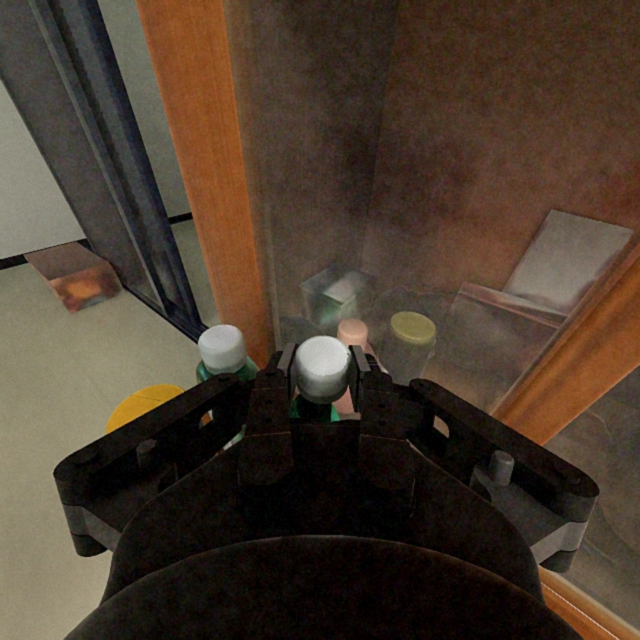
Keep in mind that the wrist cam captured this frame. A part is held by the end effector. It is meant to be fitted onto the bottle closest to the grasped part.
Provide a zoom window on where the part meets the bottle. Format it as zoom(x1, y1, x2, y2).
zoom(260, 330, 380, 450)
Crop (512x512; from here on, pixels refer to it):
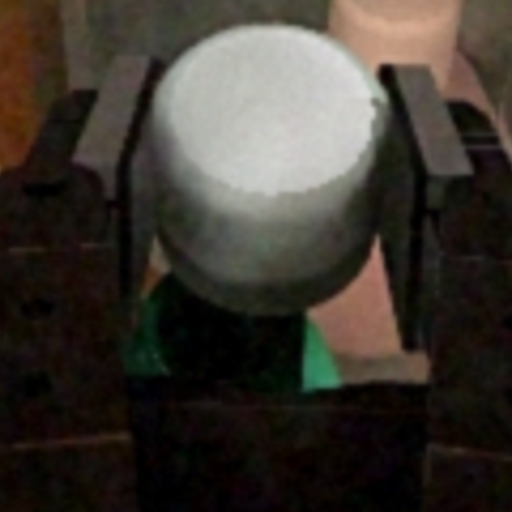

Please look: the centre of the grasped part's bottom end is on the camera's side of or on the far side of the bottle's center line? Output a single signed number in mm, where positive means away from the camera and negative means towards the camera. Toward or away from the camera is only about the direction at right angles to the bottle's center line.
12.3

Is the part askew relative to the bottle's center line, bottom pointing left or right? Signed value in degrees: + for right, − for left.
0

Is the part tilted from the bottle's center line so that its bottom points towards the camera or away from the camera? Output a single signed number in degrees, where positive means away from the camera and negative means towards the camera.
6

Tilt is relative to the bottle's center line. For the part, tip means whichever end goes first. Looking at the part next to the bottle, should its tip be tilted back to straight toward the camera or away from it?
Its tip should be tilted back toward the camera.
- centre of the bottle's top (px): (224, 319)
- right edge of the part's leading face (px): (378, 216)
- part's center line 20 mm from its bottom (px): (271, 126)
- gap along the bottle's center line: 7.7 mm
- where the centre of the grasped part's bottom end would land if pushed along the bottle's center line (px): (264, 245)
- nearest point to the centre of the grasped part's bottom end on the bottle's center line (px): (225, 285)
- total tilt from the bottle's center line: 6°
